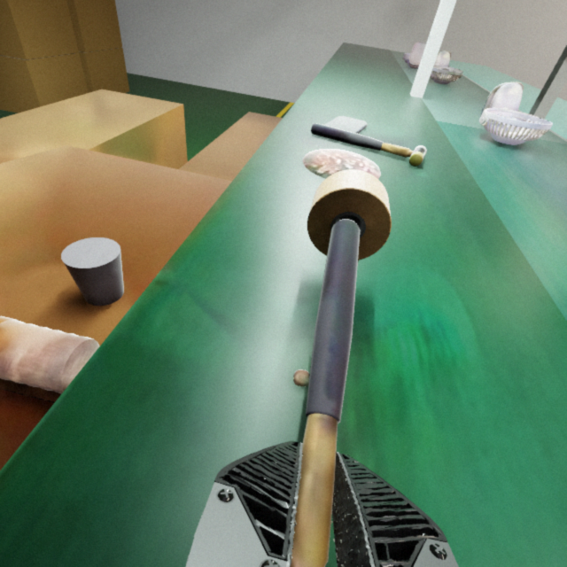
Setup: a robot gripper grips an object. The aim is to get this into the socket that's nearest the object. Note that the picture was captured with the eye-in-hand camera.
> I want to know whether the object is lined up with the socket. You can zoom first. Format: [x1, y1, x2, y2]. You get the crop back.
[270, 180, 390, 300]
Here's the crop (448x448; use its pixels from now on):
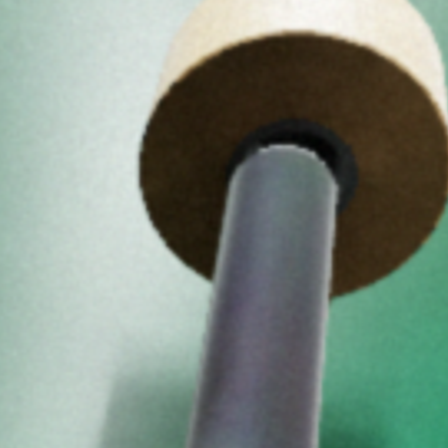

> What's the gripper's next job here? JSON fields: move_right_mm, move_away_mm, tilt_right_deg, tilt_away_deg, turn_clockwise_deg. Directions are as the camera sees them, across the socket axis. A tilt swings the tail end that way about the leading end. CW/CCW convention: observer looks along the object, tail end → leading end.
{"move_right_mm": 1.5, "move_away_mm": 3.7, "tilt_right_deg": 1, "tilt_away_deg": -8, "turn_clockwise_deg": 0}
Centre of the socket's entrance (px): (291, 177)
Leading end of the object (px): (283, 180)
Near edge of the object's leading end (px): (287, 141)
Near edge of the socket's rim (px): (295, 129)
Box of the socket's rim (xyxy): [238, 130, 345, 222]
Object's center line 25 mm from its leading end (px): (274, 260)
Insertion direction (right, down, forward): [0.19, -0.62, 0.76]
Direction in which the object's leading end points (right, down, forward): [0.20, -0.72, 0.66]
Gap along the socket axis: 8 mm
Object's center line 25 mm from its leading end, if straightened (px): (277, 245)
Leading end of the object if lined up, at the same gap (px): (290, 196)
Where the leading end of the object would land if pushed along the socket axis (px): (285, 162)
